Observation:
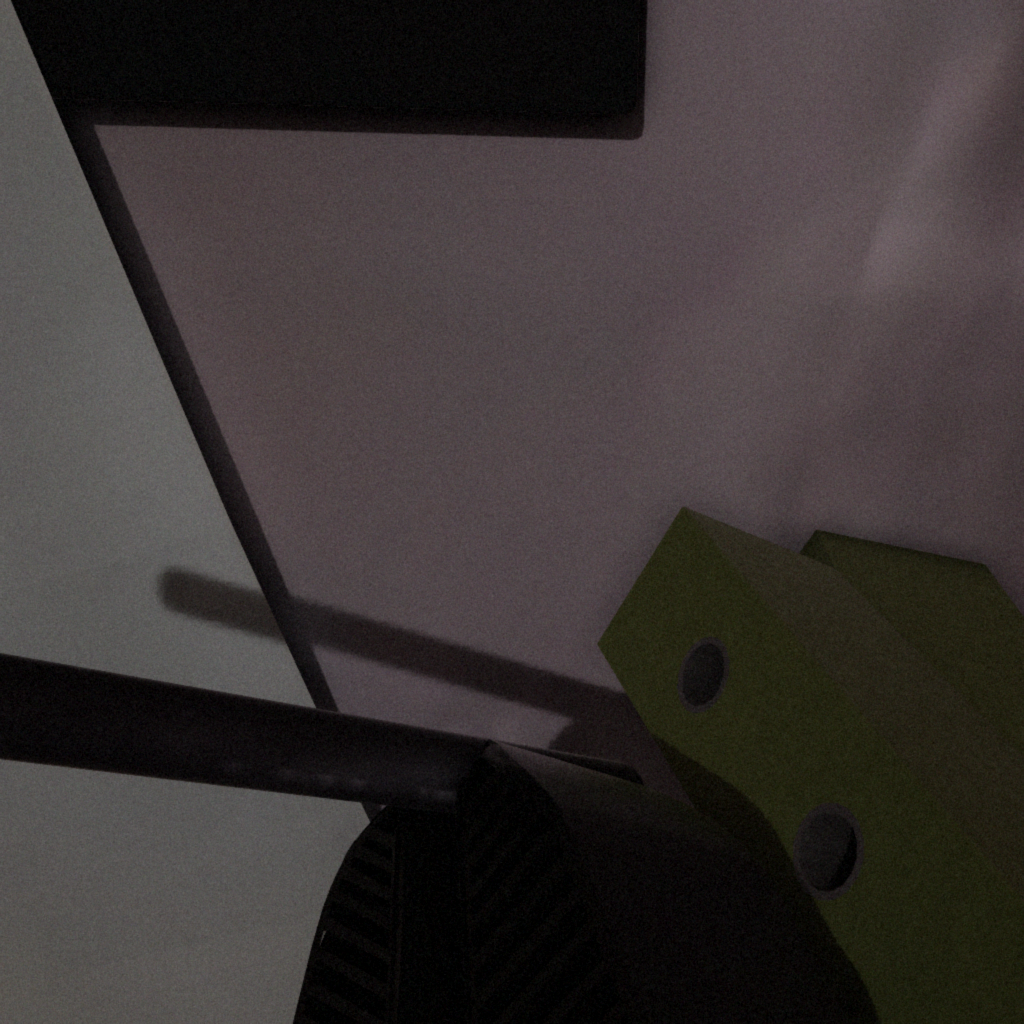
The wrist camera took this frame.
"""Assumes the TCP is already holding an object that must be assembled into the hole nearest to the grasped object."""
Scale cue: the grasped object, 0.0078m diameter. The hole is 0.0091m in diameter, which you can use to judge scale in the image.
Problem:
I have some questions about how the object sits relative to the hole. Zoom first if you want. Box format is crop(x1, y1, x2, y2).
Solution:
crop(560, 660, 910, 1010)
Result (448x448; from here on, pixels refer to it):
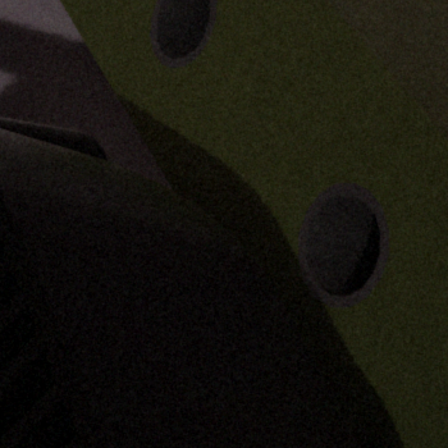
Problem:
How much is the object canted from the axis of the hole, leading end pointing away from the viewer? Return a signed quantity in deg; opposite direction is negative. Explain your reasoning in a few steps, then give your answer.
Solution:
If it were straight, the object would be seen about 54° from end-on
It's seen about 43° from end-on
Its rear end leans 54 - 43 = 11° toward the viewer, so its leading end points away from the viewer
So: +11
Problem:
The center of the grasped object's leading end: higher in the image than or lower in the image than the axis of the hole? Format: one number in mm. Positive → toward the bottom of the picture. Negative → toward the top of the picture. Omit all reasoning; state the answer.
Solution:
0.0
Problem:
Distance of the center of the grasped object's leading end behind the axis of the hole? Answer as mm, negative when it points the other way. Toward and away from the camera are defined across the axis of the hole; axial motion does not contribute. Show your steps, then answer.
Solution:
Leading end at (82, 177), hole at (342, 244)
Gap along the axis ≈ 24.0 mm
Pushed straight in, it lands at (278, 227)
Its miss has a component of 65.3 px away from the viewer
Scale that way ≈ 7.66 px/mm
Offset = 65.3 / 7.66 = 8.5 mm
So: +8.5
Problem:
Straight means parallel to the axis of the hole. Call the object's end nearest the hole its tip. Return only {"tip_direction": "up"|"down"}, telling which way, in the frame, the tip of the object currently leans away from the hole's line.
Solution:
{"tip_direction": "up"}
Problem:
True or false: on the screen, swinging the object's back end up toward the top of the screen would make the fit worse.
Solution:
False
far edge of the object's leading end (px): (51, 169)
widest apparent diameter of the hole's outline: 104 px
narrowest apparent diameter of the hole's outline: 74 px
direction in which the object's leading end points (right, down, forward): [0.74, 0.25, 0.62]
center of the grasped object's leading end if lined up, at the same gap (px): (139, 192)
